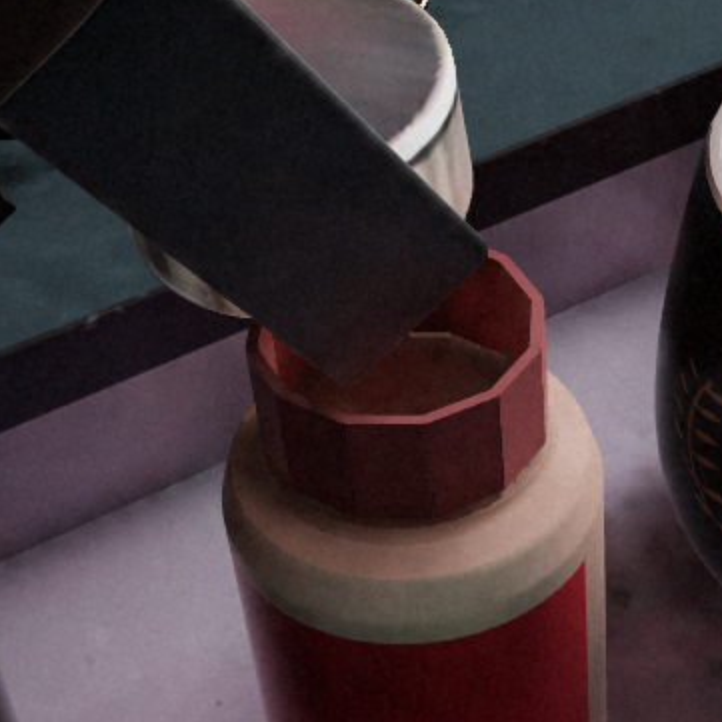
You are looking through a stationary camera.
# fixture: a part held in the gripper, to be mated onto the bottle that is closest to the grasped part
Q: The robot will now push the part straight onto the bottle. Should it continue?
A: No. Tilt the part's back end 5° to the right and 3° away from the viewer, pivoting on its leading end. Shift the part 0.9 cm to the right and 1.7 cm toward the viewer. Then slide it straight on.
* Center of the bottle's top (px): (396, 323)
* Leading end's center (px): (304, 204)
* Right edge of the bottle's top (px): (544, 307)
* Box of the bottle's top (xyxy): [246, 231, 544, 424]
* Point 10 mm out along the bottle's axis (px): (388, 256)
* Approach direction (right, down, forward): [-0.01, 0.69, 0.72]
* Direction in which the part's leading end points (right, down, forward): [0.06, 0.64, 0.77]
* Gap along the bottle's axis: 0.6 cm
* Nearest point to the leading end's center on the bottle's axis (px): (391, 283)
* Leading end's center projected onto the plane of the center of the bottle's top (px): (310, 244)
